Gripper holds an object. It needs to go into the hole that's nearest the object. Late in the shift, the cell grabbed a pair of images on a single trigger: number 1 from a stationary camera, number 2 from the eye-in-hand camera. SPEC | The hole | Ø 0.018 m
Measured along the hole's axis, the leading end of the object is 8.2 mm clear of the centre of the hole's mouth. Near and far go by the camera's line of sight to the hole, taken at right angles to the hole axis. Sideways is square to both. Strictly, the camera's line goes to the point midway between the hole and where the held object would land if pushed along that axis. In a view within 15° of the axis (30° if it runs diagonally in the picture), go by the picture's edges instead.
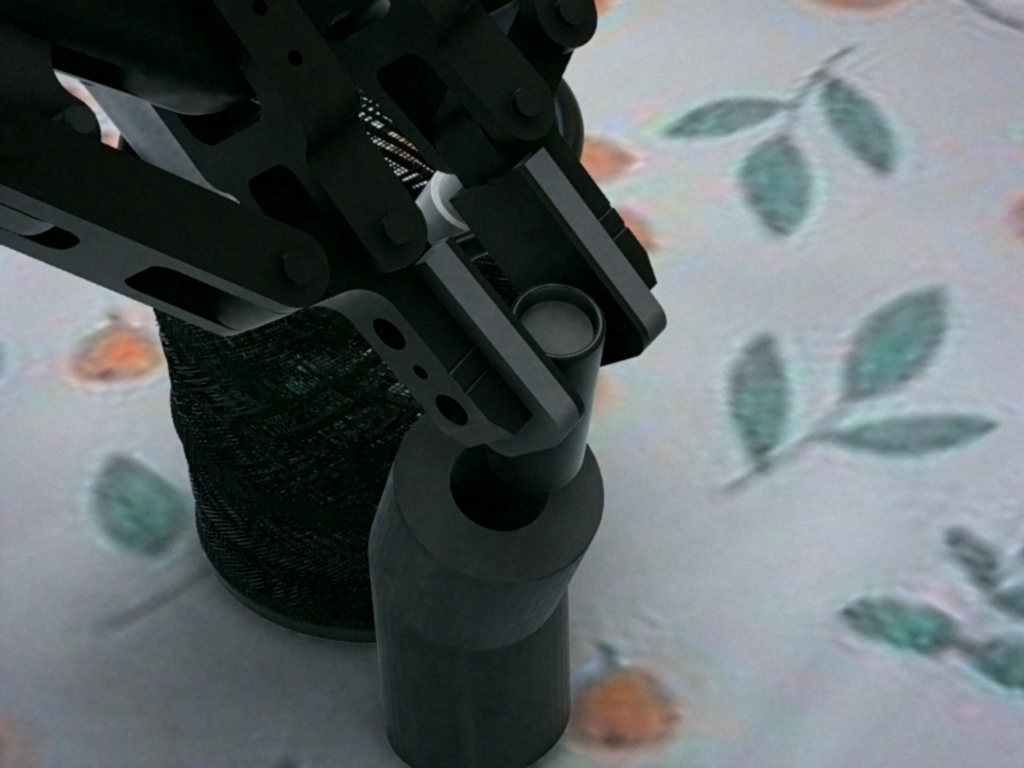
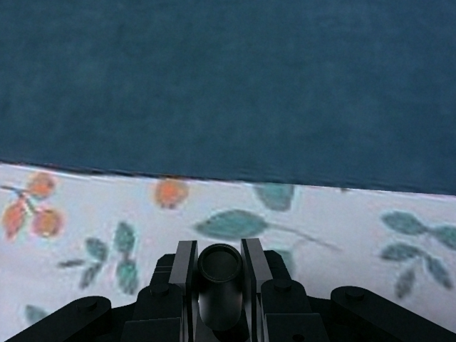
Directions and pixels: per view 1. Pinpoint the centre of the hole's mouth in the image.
x=499, y=484

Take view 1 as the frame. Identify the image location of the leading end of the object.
x=534, y=451

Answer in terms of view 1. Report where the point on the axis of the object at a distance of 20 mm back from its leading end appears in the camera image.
x=545, y=387

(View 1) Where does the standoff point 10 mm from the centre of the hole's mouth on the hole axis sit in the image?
x=510, y=459

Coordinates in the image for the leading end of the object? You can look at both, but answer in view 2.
x=220, y=310

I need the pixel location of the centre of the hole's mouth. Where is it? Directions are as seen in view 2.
x=232, y=325

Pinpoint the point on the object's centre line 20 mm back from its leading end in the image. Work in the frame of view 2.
x=220, y=288

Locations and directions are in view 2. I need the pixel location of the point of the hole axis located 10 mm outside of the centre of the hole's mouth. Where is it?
x=233, y=311

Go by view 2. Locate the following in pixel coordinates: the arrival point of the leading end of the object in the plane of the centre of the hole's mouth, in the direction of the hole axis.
x=220, y=321

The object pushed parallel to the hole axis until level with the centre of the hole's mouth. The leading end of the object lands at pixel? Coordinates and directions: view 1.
x=525, y=471

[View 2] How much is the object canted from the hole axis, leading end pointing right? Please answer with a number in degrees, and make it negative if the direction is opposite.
0

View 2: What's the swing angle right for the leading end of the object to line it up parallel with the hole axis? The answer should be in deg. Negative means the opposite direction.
0

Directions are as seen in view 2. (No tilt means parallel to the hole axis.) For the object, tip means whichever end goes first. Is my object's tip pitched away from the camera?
Yes.

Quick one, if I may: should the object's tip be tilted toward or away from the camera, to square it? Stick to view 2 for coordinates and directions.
Toward

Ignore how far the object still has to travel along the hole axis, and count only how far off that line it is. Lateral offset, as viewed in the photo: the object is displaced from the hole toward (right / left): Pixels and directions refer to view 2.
Left

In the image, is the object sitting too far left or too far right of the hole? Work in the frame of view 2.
Left

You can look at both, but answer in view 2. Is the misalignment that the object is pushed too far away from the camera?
Yes

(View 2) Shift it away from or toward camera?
Toward

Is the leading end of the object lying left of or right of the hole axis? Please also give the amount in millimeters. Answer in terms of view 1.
3.1 mm right
